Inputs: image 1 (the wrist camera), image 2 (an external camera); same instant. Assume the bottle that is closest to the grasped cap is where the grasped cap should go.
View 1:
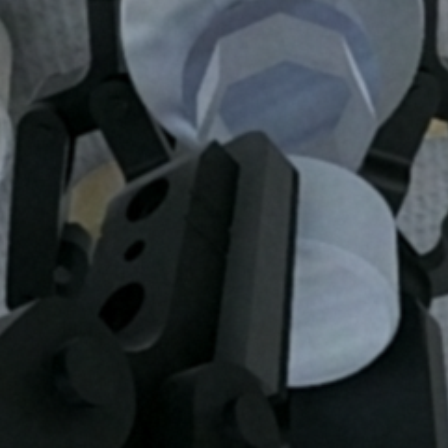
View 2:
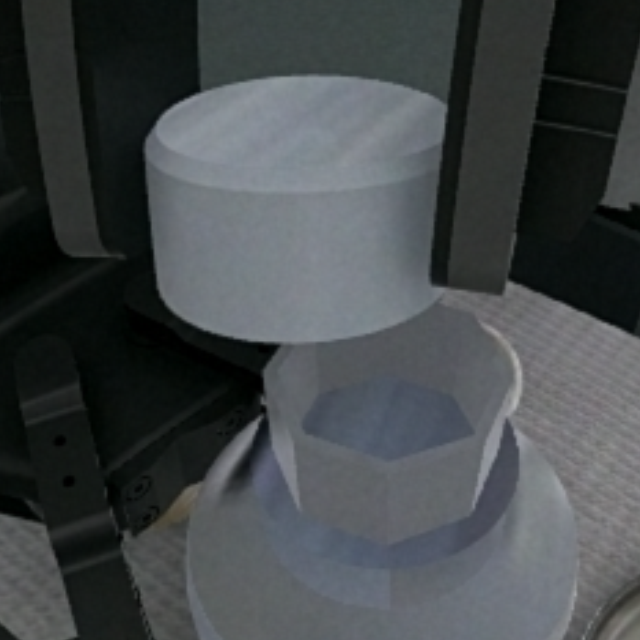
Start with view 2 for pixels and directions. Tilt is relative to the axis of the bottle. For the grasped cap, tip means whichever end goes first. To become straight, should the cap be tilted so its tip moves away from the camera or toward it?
It should be tilted so its tip moves away from the camera.

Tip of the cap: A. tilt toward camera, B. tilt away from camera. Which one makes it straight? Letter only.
B

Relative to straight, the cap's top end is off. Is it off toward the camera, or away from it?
away

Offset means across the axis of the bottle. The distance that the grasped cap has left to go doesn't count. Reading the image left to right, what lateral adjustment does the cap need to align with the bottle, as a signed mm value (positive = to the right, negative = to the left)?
+8.8 mm

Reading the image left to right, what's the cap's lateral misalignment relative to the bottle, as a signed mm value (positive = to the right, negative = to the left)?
-8.8 mm

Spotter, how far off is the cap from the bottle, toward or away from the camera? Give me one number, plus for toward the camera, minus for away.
-10.9 mm
